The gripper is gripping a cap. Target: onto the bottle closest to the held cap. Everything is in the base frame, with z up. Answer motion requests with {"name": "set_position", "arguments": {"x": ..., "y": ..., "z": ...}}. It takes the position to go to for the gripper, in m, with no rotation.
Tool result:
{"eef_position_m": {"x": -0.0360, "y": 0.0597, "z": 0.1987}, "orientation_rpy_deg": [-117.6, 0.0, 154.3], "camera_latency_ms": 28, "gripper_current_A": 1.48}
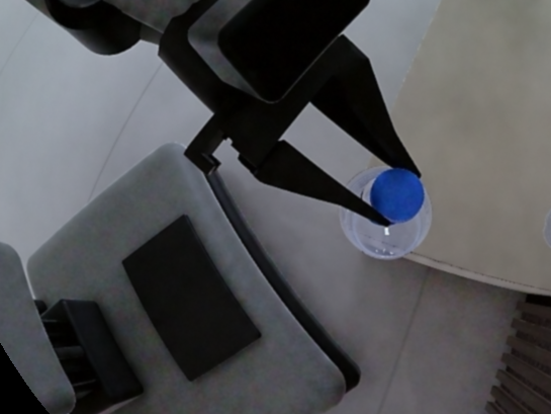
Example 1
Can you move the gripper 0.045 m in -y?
{"name": "set_position", "arguments": {"x": -0.0360, "y": 0.0147, "z": 0.1987}}

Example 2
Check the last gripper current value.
1.48 A
